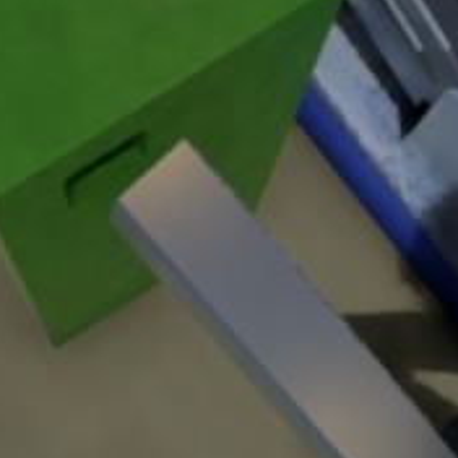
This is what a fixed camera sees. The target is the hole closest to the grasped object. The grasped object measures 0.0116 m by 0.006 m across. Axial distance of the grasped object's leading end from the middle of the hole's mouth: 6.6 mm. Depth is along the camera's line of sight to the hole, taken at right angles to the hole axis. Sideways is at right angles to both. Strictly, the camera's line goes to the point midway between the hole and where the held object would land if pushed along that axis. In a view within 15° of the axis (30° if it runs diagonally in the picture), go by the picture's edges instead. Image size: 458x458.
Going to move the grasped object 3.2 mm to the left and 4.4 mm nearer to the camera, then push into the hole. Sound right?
Not yet. That move goes the wrong way. Swing the grasped object's back end 6 deg to the left and 12 deg nearer to the camera, pivoting on its leading end. Shift the grasped object 3.2 mm to the left and 4.4 mm further from the camera. Then push it straight in.
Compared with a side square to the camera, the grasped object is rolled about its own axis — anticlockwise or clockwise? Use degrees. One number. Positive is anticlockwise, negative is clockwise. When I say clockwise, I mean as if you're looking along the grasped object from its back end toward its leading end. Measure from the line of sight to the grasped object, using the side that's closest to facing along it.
-21
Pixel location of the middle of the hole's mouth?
(106, 169)
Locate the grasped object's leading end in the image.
(147, 180)
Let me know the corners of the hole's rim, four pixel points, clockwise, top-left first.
(62, 180), (147, 127), (146, 159), (69, 208)
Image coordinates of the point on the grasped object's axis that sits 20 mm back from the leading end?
(258, 308)
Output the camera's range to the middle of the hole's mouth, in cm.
8.2 cm
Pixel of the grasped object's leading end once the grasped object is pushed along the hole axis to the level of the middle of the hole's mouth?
(117, 136)
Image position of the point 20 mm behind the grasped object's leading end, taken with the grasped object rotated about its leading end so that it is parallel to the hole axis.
(242, 318)
